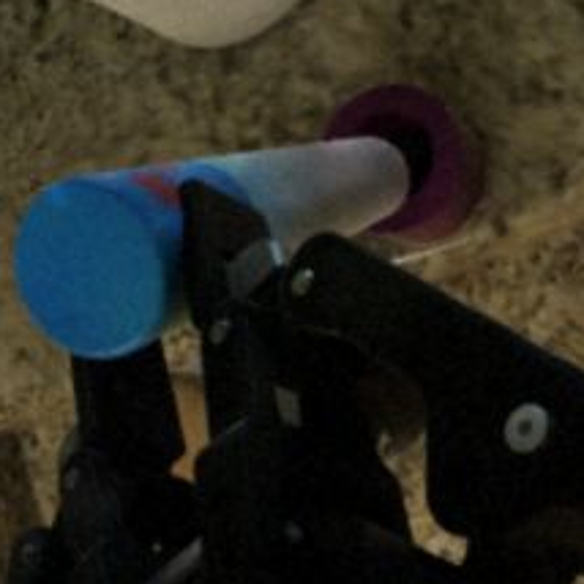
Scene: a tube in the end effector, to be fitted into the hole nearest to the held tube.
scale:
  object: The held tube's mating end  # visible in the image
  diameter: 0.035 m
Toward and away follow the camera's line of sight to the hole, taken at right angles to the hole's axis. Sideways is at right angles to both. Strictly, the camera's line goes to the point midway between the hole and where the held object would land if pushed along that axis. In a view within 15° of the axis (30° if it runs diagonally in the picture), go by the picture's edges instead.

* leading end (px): x=369, y=178
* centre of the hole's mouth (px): x=388, y=157
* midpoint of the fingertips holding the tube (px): x=163, y=263
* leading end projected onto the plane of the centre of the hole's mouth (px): x=379, y=182
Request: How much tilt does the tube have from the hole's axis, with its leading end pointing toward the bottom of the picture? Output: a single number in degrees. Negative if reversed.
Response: -10
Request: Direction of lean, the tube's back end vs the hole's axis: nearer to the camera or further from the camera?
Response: nearer
